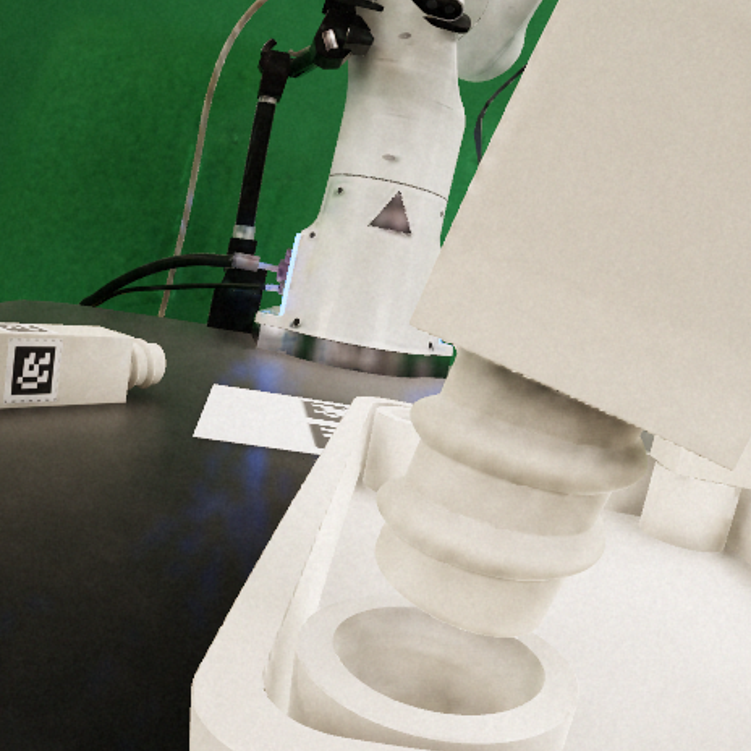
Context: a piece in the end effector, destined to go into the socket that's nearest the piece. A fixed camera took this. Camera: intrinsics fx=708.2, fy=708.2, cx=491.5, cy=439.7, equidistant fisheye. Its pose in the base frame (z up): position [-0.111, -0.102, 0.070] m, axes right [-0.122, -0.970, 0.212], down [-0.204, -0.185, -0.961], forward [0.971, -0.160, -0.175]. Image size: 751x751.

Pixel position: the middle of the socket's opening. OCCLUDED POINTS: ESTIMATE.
(441, 654)
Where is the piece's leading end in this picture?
(457, 586)
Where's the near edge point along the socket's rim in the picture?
(429, 710)
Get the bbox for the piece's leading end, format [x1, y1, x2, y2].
[371, 537, 539, 642]
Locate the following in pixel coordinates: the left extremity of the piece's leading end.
(372, 549)
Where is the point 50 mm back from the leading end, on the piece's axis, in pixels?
(659, 156)
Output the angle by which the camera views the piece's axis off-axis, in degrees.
65°
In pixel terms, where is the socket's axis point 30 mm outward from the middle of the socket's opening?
(497, 398)
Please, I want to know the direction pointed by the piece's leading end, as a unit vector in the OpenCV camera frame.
[-0.41, 0.89, 0.22]
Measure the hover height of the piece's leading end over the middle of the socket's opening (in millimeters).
8.9 mm
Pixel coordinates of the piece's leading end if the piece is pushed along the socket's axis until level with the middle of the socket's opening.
(441, 656)
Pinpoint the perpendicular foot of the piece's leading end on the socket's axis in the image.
(456, 585)
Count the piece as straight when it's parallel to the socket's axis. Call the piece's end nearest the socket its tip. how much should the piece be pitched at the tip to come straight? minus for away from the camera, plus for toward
+3°
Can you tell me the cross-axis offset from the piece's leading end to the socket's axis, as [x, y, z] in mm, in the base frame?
[0.3, 0.1, 0.0]
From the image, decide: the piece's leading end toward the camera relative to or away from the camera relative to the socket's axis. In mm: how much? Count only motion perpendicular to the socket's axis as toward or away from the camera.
toward, 0.3 mm
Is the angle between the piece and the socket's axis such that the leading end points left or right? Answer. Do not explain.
left
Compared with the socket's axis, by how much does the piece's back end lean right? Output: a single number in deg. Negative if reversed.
12
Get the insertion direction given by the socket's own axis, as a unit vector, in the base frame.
[0.00, 0.00, -1.00]
